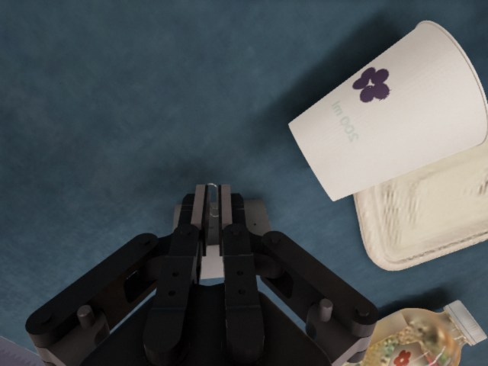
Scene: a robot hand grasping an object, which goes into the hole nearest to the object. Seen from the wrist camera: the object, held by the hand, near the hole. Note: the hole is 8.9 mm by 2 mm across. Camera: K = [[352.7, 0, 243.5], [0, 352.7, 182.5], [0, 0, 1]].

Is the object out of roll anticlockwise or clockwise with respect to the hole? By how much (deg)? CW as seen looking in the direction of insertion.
Can't tell exactly from this view: probably between 37° clockwise and 8° clockwise. A closer look or another angle would help.
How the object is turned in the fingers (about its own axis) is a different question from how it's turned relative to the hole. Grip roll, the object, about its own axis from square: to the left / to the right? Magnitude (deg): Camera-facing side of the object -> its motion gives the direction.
Can't tell exactly from this view: somewhere between 35° left and 6° left. I'd look again from closer, or from another side.
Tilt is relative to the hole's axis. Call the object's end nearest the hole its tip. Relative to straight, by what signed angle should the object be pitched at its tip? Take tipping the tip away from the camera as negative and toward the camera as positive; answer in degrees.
+11°
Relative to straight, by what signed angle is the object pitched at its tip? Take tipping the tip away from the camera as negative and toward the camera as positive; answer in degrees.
-11°
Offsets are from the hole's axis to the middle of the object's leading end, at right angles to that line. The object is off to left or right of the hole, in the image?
Right
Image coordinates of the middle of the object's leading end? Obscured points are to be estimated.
x=214, y=216
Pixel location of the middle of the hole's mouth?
x=207, y=228
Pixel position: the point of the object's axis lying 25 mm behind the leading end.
x=212, y=188
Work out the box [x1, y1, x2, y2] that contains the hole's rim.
[199, 226, 214, 229]
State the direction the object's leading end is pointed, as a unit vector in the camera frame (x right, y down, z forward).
[-0.03, 0.71, 0.71]
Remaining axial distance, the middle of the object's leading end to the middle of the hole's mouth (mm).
9.7 mm
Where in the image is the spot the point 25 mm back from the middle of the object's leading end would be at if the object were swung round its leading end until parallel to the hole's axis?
x=212, y=182
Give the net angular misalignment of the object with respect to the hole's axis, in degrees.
11°
